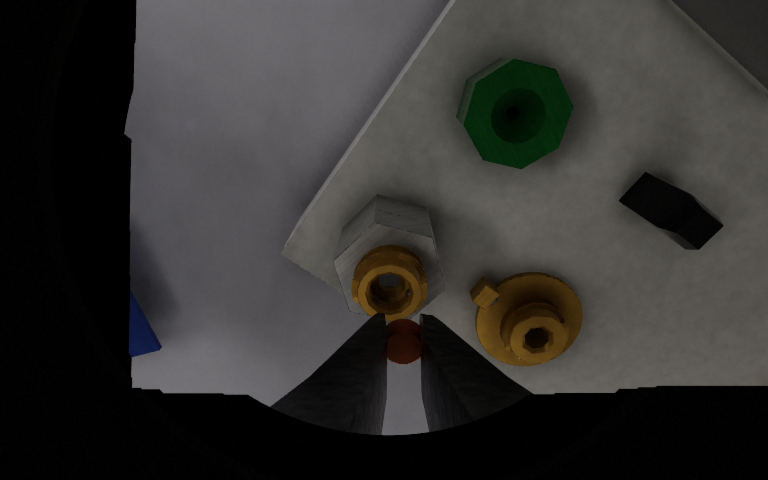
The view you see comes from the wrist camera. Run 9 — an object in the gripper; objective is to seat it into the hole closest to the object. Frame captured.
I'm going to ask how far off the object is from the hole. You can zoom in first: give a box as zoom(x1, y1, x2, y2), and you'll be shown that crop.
zoom(360, 250, 470, 360)
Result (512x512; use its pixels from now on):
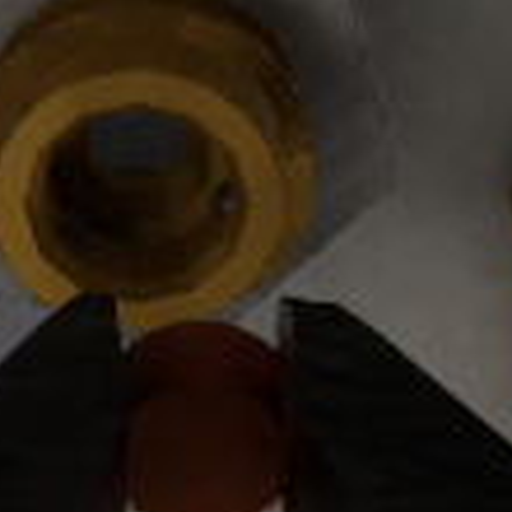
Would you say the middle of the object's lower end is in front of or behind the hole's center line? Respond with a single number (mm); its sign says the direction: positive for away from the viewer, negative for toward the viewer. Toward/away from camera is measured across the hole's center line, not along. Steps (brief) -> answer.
Leading end at (199, 395), hole at (137, 205)
Gap along the axis ≈ 14.5 mm
Pushed straight in, it lands at (195, 276)
Its miss has a component of 71.7 px away from the viewer
Scale that way ≈ 13.22 px/mm
Offset = 71.7 / 13.22 = 5.4 mm
Answer: 5.4
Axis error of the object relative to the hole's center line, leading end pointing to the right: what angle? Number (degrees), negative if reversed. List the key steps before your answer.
Leading end at (199, 395)
10 mm back along its center line: (203, 488)
If it were straight, that would be at (202, 491)
The difference has a component of 1.6 px to the right
At about 17.54 px/mm, that's 1.6 / 17.54 = 0.1 mm
Its back end leans asin(0.1 / 10) = 1° that way, so its leading end points to the left
Answer: -1
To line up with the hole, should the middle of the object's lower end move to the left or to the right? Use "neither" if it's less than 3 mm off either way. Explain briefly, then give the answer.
Leading end at (199, 395), hole at (137, 205)
Gap along the axis ≈ 14.5 mm
Pushed straight in, it lands at (195, 276)
Its miss has a component of 58.2 px to the right
Scale that way ≈ 14.98 px/mm
Offset = 58.2 / 14.98 = 3.9 mm
Answer: Left
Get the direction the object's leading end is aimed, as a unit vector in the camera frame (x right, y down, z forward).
[0.01, -0.35, 0.94]
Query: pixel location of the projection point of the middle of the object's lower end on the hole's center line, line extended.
(134, 318)
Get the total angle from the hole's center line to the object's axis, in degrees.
1°
